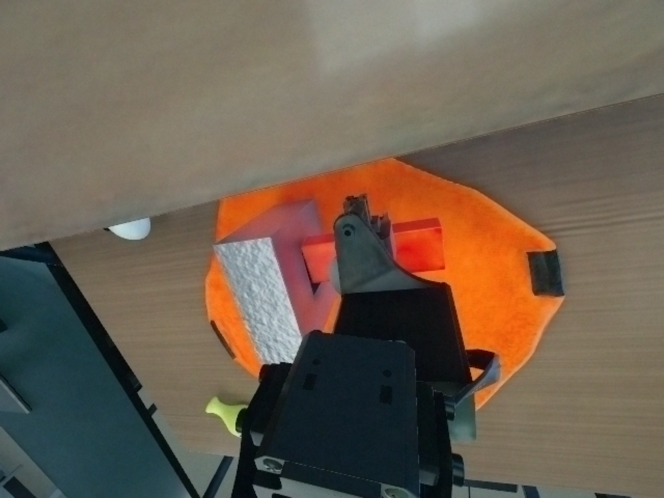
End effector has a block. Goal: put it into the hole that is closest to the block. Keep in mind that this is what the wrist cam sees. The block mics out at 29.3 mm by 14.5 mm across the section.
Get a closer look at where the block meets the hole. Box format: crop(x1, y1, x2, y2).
crop(280, 140, 490, 350)
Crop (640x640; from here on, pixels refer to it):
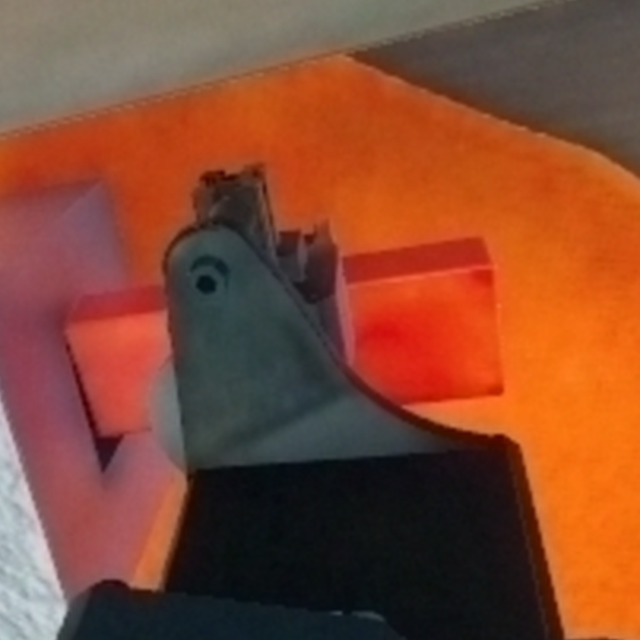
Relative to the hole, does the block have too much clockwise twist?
No.
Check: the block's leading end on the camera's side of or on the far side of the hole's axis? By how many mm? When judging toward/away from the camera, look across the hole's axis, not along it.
5.7 mm to the camera's side
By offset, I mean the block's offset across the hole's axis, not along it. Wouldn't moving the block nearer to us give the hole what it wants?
No
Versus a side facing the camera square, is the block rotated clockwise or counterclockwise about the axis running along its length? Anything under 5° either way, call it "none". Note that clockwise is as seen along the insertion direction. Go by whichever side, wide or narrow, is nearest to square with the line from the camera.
counterclockwise
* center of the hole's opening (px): (96, 391)
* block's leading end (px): (88, 366)
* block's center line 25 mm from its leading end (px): (195, 353)
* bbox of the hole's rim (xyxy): [64, 309, 124, 475]
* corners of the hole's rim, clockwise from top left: (90, 309), (124, 434), (103, 475), (64, 342)
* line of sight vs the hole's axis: 68°
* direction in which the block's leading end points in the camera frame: [-0.95, 0.13, 0.27]
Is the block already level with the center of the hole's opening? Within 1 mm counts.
yes
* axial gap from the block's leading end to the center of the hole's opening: 0.7 mm
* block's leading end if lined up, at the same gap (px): (99, 391)
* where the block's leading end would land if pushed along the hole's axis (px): (85, 367)
